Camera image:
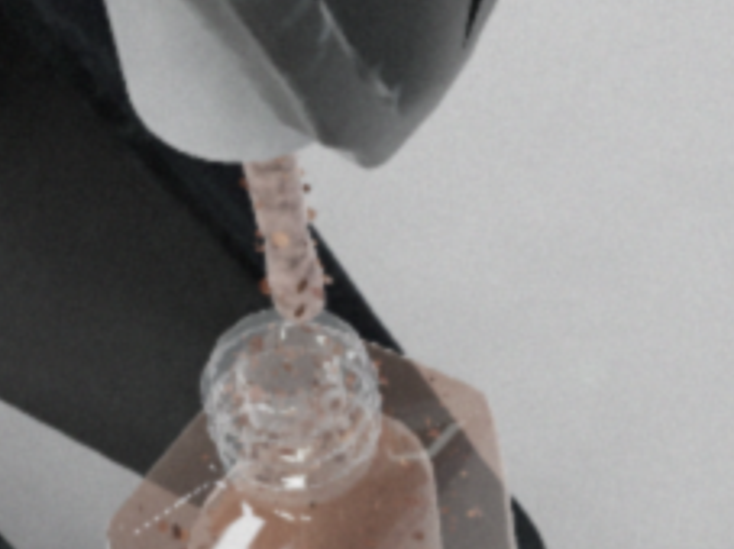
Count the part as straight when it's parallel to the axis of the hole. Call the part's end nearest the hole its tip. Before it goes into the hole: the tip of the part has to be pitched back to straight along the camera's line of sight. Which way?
Toward the lens
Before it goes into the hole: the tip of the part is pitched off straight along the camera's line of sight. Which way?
Away from the lens
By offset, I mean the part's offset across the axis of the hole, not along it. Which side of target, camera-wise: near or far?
Near.
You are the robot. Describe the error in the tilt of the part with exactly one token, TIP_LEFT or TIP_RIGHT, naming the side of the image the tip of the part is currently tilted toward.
TIP_RIGHT
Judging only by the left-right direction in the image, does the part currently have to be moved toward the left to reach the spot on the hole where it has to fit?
Yes
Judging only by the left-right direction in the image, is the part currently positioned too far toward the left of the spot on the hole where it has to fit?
No
